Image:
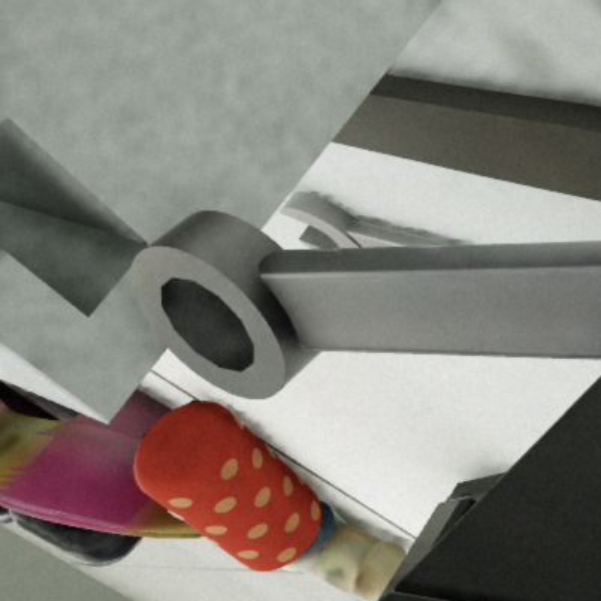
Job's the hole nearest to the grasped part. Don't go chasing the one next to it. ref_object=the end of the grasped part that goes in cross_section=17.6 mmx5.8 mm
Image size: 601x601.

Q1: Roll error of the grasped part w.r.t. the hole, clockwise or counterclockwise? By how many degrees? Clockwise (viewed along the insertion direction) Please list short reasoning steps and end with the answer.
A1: Across its leading end, its midline runs from (146, 264) to (198, 346)
Matched to the hole, that would run from (134, 276) to (209, 334)
So it's rolled about 18° clockwise
Answer: Clockwise, 18 degrees

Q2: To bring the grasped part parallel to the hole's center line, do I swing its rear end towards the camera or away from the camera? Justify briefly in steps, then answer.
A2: If it were straight, the grasped part would be seen about 37° from end-on
It's seen about 33° from end-on
Its rear end leans 37 - 33 = 4° towards the camera, so its leading end points away from the camera
Answer: Away

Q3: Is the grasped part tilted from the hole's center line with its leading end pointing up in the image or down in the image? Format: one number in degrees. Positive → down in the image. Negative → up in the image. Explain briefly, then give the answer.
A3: Leading end at (172, 306)
50 mm back along its center line: (567, 301)
If it were straight, that would be at (568, 436)
The difference has a component of 127.8 px up in the image
At about 13.27 px/mm, that's 127.8 / 13.27 = 9.6 mm
Its rear end leans asin(9.6 / 50) = 11° that way, so its leading end points down in the image
Answer: 11
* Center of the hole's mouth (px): (49, 221)
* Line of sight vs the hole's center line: 31 degrees
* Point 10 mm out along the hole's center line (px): (104, 237)

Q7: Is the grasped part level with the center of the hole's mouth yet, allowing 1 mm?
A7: No
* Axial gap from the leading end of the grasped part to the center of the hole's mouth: 22.7 mm
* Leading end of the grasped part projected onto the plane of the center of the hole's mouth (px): (42, 263)
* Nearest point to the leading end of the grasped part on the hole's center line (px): (180, 260)
